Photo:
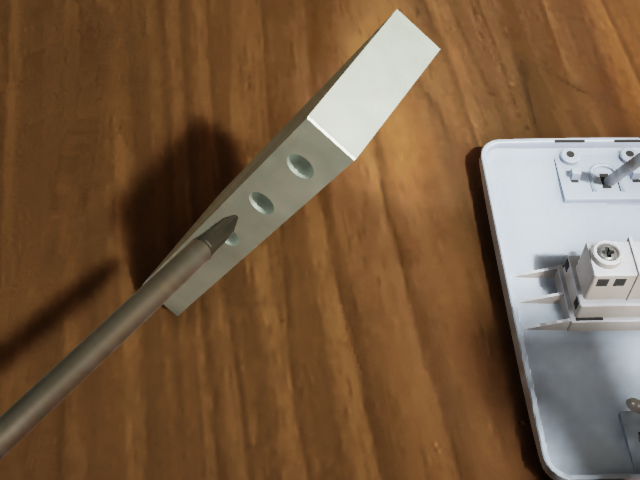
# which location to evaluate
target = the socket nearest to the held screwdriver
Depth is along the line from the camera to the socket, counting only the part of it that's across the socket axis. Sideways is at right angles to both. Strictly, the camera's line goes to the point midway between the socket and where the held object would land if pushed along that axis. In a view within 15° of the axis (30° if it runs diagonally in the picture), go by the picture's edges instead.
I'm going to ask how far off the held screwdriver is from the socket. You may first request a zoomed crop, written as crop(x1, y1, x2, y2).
crop(150, 160, 310, 320)
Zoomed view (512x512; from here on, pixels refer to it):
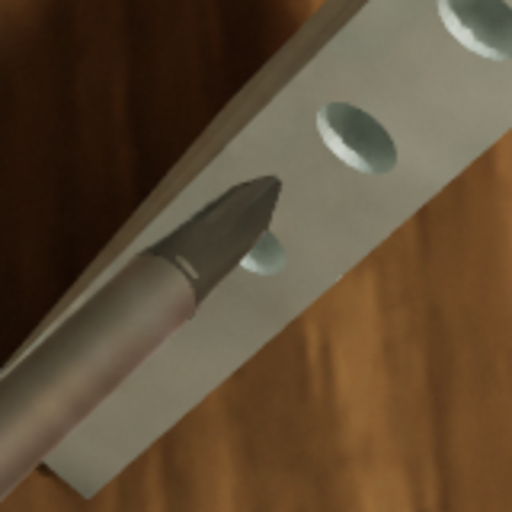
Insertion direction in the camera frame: [0.50, -0.66, 0.56]
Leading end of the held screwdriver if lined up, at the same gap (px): (313, 191)
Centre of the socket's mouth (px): (356, 138)
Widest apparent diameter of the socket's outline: 94 px
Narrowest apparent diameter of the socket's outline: 52 px
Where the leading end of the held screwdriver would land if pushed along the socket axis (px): (319, 128)
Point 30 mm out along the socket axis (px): (129, 417)

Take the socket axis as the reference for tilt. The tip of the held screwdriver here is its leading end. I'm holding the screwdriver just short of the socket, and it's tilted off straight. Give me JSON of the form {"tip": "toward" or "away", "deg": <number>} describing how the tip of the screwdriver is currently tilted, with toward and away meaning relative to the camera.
{"tip": "away", "deg": 10}

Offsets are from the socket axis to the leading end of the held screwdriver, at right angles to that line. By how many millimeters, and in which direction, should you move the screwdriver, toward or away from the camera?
2 mm toward the camera

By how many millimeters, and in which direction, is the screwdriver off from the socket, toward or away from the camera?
2 mm away from the camera
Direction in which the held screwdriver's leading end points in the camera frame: [0.49, -0.52, 0.70]
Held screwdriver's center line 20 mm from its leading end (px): (119, 326)

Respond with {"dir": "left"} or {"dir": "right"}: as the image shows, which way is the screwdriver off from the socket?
{"dir": "left"}

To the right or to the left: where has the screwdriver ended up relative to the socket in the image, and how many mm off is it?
To the left, 3 mm

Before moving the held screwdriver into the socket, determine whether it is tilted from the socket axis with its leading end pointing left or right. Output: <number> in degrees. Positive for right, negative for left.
5

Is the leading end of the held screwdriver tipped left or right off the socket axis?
Right
